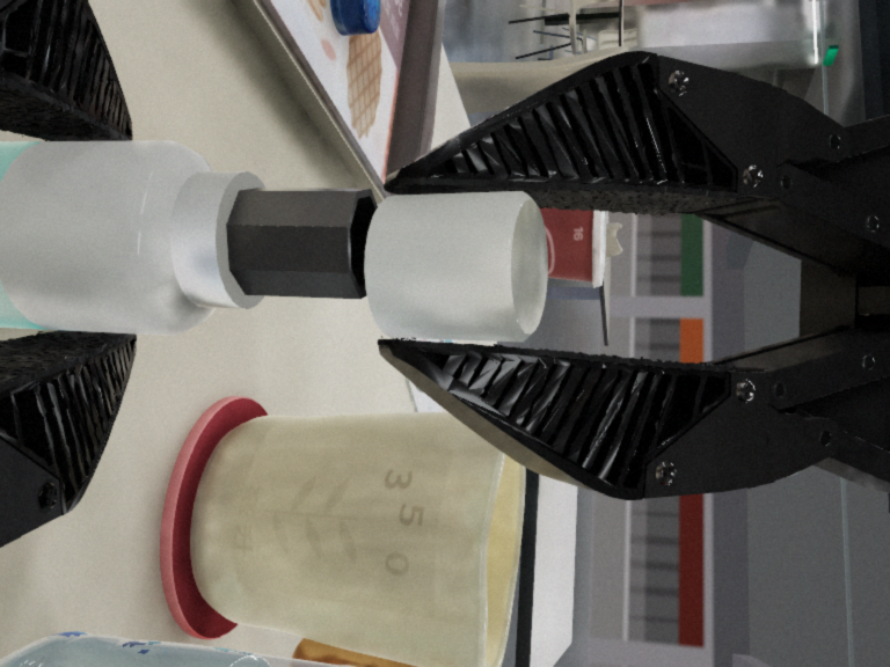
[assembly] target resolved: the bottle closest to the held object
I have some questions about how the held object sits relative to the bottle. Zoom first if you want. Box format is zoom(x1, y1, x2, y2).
zoom(290, 170, 570, 450)
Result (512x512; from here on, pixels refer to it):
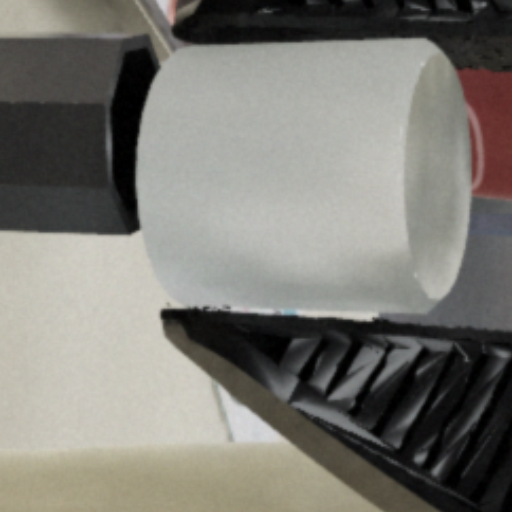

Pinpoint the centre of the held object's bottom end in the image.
[195, 177]

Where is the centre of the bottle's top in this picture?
[139, 134]

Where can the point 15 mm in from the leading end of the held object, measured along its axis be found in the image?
[330, 177]

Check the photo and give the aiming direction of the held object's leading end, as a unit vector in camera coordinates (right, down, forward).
[-0.93, -0.03, 0.37]

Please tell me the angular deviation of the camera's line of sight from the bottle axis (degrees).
71 degrees

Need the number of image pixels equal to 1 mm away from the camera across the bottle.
3.0

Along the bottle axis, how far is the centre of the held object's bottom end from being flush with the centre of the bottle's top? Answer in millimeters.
6.2 mm

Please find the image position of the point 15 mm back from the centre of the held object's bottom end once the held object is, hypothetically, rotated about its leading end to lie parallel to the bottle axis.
[336, 181]

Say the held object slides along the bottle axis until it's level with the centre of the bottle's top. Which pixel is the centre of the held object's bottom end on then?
[138, 175]

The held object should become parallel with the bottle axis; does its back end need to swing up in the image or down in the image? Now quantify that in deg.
Down, 1 degree

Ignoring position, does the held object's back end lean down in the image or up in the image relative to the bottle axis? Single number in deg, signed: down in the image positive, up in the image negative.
-1

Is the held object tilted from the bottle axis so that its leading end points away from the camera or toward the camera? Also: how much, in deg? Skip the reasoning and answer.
Away, 8 degrees

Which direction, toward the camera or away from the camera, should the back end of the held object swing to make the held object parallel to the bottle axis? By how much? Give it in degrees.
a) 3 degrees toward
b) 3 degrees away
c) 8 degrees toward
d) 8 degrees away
d

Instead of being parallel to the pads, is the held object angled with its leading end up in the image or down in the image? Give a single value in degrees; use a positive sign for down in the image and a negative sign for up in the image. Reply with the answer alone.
0
